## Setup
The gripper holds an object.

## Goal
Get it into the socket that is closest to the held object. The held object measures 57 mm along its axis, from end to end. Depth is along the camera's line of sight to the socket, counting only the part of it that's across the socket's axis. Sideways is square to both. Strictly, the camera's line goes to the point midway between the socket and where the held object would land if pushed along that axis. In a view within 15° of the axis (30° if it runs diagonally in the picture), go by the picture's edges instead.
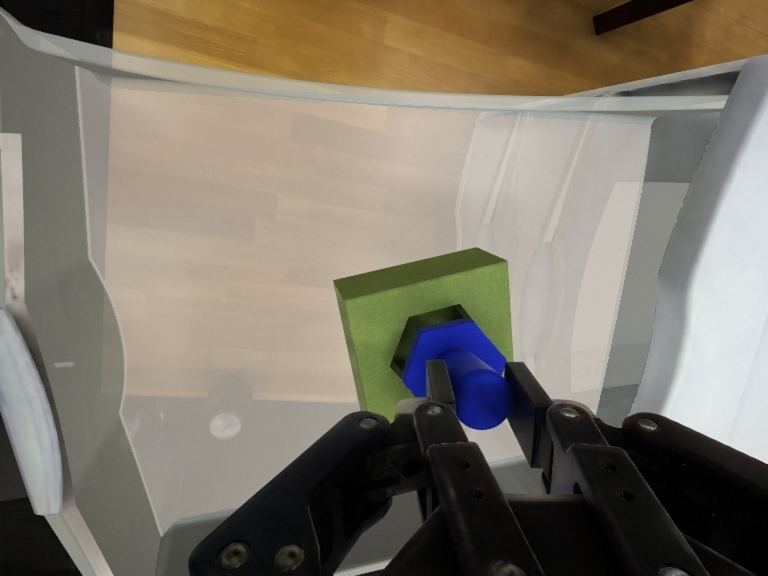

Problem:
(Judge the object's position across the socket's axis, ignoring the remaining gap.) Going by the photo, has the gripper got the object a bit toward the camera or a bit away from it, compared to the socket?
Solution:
A bit away from the camera, 4 mm.

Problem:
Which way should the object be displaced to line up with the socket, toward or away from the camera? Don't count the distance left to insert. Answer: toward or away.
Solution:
toward

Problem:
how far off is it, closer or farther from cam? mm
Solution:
farther, 4 mm

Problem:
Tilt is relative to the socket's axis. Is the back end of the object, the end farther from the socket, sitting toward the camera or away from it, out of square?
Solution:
Toward the camera

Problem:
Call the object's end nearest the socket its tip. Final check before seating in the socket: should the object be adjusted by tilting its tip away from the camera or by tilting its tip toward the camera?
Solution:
It should be adjusted by tilting its tip 19° toward the camera.
